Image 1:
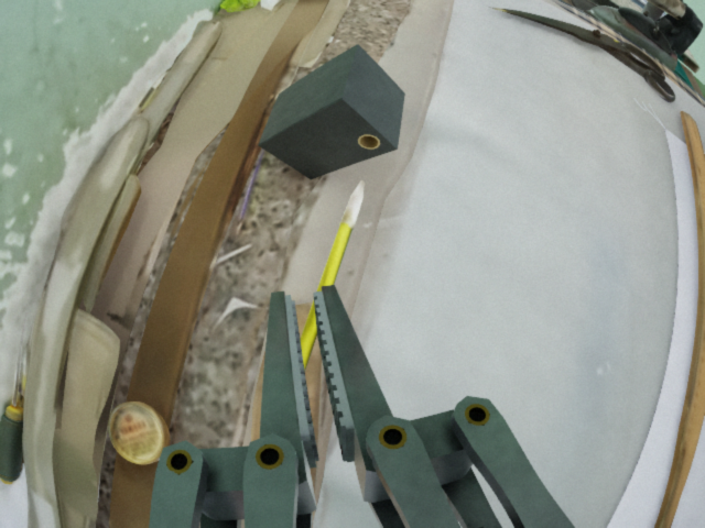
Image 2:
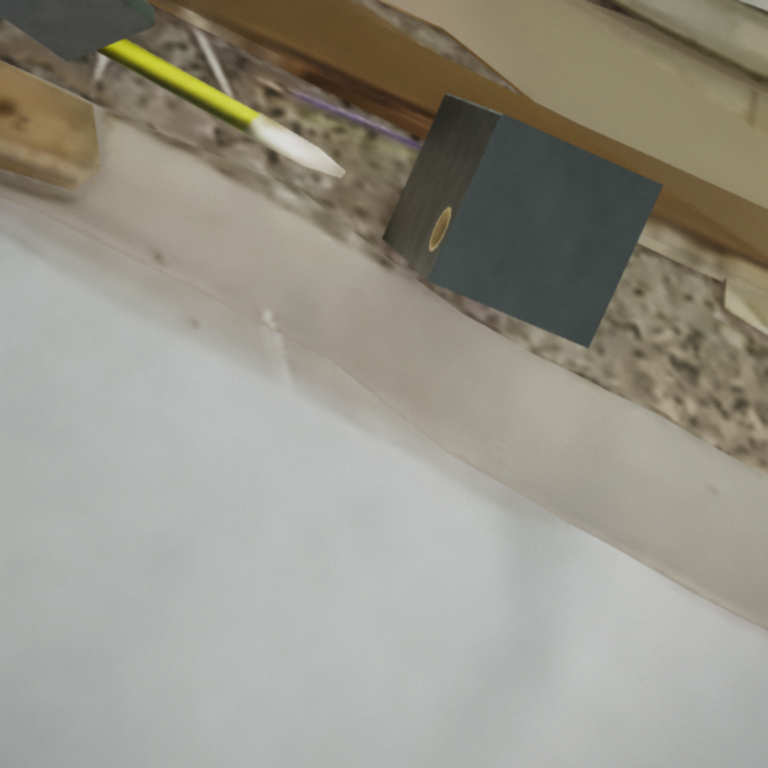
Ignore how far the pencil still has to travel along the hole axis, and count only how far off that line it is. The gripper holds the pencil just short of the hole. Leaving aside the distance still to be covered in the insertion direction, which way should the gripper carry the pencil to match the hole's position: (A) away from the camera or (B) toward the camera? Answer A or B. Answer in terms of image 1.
A

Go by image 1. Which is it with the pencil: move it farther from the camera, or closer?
Move it farther from the camera, 4.8 mm.

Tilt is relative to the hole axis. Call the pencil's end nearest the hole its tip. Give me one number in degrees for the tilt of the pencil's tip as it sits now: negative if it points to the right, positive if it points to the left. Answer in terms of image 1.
-7°

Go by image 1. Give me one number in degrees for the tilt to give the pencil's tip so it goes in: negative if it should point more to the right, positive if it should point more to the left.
+7°

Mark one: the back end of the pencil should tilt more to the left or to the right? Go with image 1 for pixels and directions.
right
